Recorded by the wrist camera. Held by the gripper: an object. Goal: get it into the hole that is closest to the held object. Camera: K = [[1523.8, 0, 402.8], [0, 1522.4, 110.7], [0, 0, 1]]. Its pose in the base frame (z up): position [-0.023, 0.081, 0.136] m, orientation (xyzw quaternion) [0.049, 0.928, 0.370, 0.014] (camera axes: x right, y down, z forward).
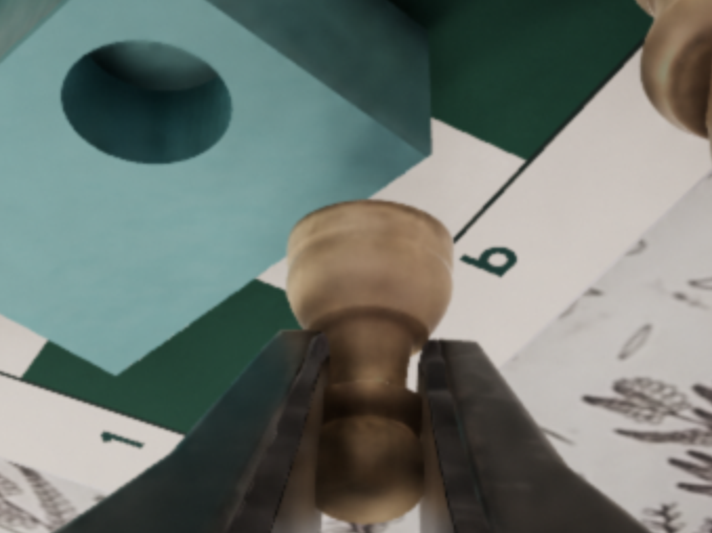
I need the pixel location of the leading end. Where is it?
(370, 243)

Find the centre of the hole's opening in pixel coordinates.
(147, 104)

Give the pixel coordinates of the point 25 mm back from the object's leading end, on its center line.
(364, 483)

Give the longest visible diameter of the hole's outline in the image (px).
172 px

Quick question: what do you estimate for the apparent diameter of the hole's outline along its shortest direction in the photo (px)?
122 px

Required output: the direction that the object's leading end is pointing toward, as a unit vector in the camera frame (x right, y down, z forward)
[0.01, -0.80, 0.60]

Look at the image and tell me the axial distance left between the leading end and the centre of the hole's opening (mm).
12 mm

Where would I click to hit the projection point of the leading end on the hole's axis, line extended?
(132, 194)

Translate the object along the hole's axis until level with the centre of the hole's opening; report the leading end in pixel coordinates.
(371, 153)

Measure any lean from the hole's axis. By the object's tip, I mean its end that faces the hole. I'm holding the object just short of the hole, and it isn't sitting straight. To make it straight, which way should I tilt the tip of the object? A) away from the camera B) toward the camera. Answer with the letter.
A

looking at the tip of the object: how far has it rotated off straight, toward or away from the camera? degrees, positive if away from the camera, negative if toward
-10°

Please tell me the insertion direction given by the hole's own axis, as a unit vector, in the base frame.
[0.00, 0.00, -1.00]

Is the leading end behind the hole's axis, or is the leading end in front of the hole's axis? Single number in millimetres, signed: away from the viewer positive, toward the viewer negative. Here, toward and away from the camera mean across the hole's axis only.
4

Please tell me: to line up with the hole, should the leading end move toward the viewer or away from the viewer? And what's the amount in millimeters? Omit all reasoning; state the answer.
toward, 4 mm

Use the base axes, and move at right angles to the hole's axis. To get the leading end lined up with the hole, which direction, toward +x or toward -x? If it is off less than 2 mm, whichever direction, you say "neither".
+x

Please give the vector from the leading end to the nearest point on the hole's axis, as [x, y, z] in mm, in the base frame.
[21.7, -9.5, 0.0]

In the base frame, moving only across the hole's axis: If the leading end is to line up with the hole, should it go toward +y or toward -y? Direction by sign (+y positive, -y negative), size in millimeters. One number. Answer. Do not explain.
-10
